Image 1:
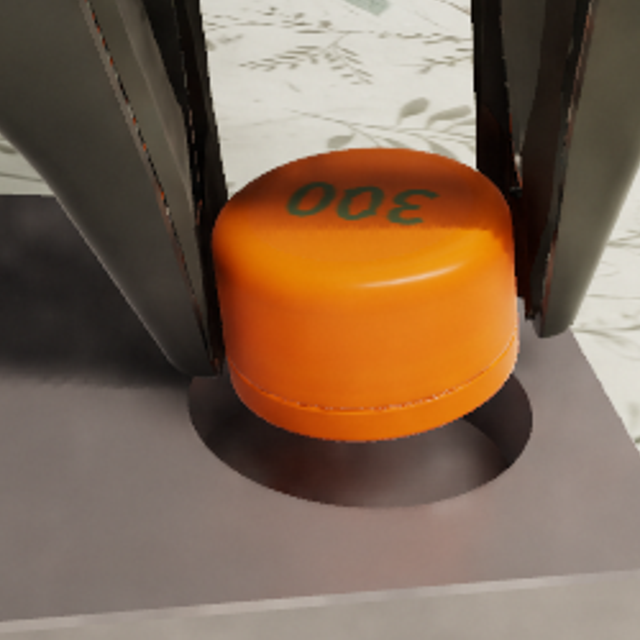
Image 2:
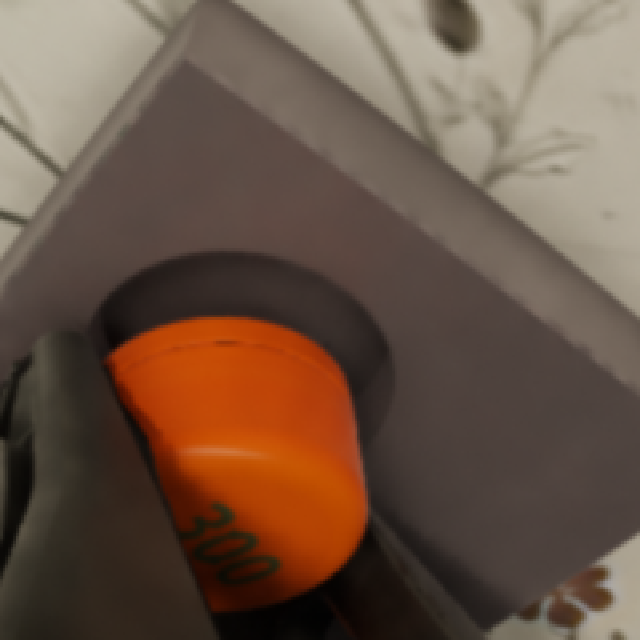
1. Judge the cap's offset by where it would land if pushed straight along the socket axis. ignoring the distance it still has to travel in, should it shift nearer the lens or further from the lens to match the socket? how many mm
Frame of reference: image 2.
nearer the lens, 1.0 mm
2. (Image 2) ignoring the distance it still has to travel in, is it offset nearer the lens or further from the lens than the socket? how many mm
further from the lens, 1.0 mm
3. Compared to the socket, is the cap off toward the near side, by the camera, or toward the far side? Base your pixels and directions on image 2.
Toward the far side, 1.0 mm.
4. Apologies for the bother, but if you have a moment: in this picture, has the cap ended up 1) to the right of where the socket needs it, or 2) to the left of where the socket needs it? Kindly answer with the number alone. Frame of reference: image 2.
2
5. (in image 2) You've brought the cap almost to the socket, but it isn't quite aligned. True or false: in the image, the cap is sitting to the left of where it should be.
True
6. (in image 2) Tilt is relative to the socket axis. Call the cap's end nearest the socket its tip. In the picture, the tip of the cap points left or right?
left
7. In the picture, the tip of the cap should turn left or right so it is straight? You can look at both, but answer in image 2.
right
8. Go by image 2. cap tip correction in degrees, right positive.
10
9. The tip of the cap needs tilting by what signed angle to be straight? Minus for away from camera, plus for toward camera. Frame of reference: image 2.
-3°
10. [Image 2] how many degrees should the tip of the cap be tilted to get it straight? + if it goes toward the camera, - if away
-3°
